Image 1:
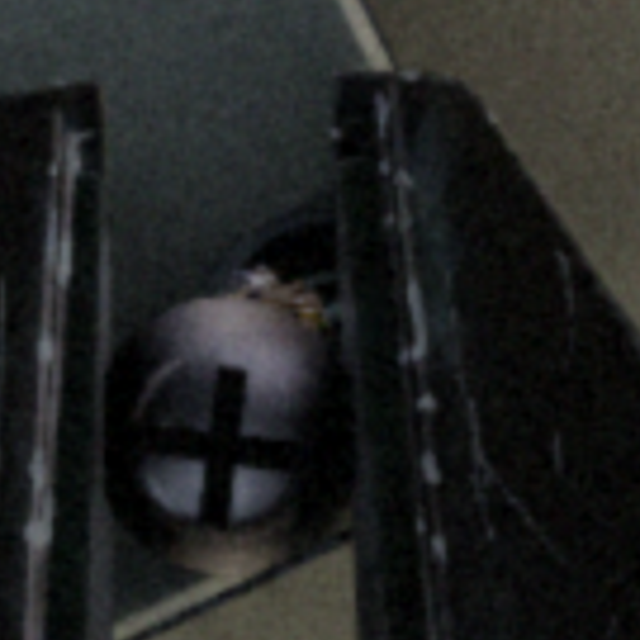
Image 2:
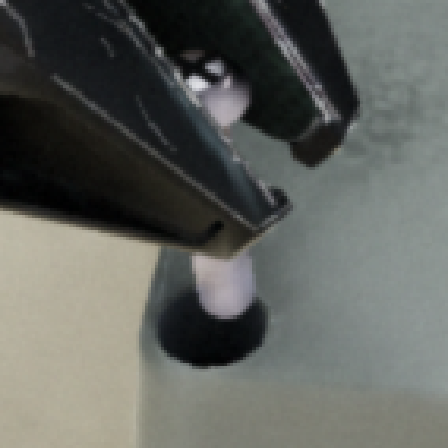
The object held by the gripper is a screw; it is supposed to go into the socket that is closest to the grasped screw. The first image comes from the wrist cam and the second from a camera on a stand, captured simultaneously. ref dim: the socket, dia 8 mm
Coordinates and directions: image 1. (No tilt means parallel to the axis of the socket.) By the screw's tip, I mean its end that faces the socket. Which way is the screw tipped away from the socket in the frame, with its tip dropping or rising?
rising
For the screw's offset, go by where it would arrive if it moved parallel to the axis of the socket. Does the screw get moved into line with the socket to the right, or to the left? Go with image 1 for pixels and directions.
right
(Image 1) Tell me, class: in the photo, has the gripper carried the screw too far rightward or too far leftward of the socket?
It has carried it too far leftward.
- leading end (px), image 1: (265, 329)
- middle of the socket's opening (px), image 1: (321, 335)
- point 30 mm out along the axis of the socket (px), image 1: (270, 322)
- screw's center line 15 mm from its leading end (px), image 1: (240, 397)
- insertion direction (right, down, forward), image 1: [0.07, 0.10, 0.99]
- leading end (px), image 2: (228, 302)
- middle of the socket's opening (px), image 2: (212, 322)
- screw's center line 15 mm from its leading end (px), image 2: (207, 162)
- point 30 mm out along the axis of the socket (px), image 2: (220, 41)
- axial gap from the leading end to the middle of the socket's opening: 0.7 mm
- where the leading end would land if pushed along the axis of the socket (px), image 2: (228, 308)
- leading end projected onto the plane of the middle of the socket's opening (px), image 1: (266, 330)
